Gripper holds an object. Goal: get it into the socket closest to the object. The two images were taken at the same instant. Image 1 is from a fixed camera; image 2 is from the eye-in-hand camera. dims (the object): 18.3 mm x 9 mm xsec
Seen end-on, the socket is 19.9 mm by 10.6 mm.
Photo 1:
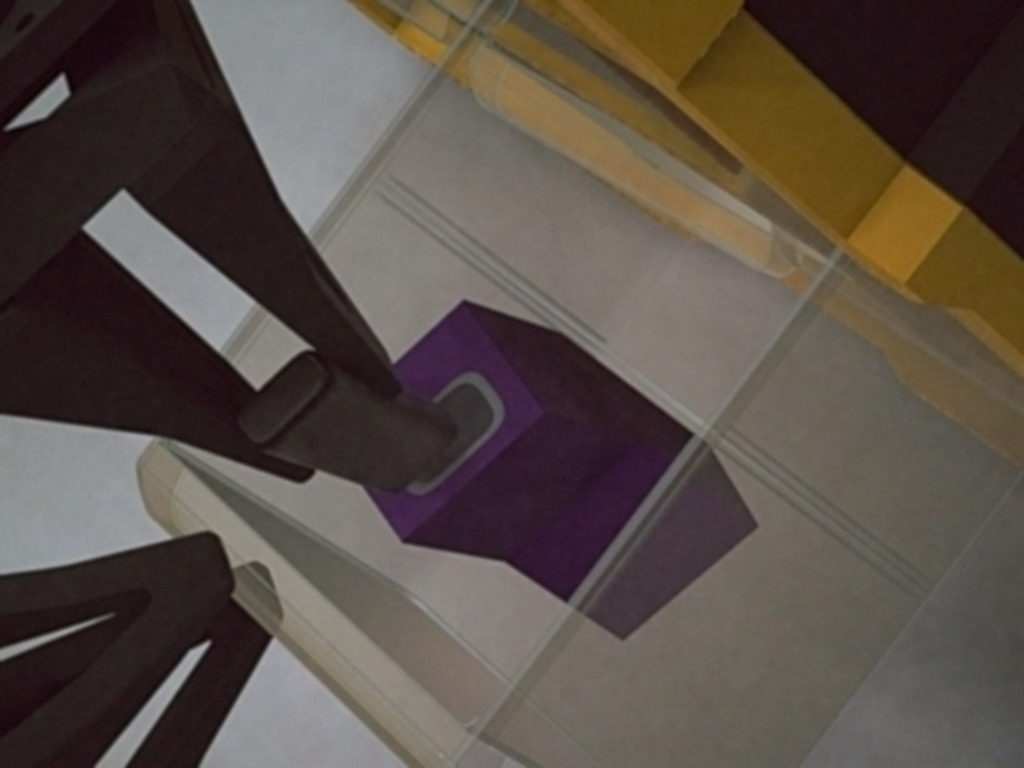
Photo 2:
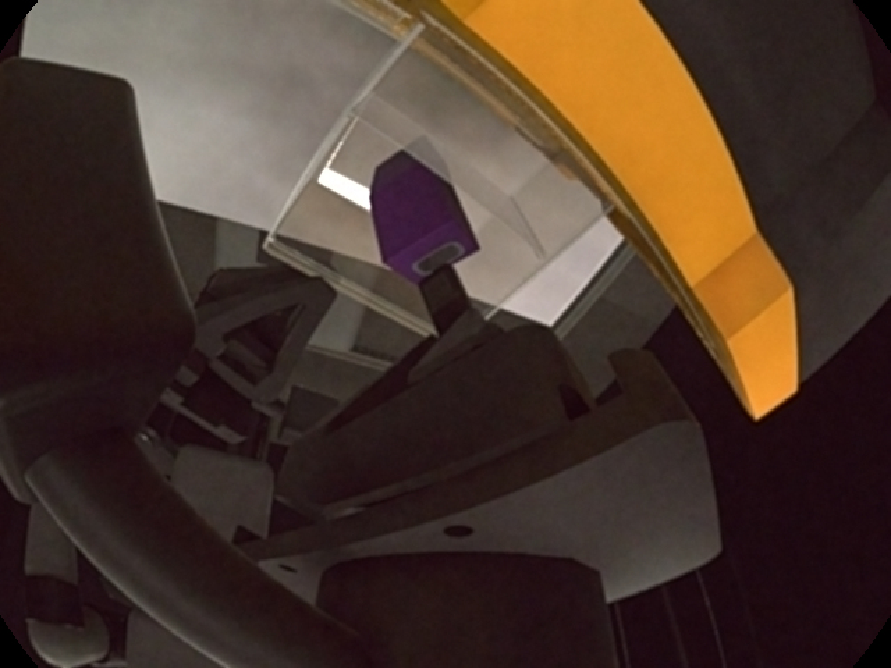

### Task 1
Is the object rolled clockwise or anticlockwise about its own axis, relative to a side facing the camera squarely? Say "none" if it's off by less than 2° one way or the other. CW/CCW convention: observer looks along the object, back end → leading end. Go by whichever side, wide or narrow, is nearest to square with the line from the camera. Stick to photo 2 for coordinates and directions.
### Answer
anticlockwise
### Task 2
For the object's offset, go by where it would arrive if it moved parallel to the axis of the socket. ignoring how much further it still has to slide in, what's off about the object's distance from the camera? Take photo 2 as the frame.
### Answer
it's too far
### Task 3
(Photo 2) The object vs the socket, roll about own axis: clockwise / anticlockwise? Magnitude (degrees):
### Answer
anticlockwise, 2°
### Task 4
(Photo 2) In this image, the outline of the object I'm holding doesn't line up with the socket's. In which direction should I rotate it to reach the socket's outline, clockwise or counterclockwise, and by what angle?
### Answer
Clockwise, 2°.
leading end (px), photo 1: (416, 450)
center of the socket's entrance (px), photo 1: (444, 433)
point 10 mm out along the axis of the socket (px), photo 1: (419, 427)
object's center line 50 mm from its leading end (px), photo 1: (303, 406)
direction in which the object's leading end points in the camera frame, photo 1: [0.34, 0.16, 0.93]
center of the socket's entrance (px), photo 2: (438, 259)
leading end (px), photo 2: (435, 274)
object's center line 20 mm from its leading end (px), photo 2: (451, 311)
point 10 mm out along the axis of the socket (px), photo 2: (444, 277)
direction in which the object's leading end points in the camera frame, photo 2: [-0.35, -0.84, 0.41]
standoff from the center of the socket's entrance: 5.8 mm
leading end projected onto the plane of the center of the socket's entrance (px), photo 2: (431, 264)
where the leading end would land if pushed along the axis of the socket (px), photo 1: (431, 453)
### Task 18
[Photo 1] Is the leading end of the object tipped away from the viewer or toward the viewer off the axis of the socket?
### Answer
away
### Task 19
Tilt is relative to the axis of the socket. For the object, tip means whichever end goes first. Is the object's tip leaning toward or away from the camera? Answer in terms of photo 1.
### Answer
It's leaning away from the camera.
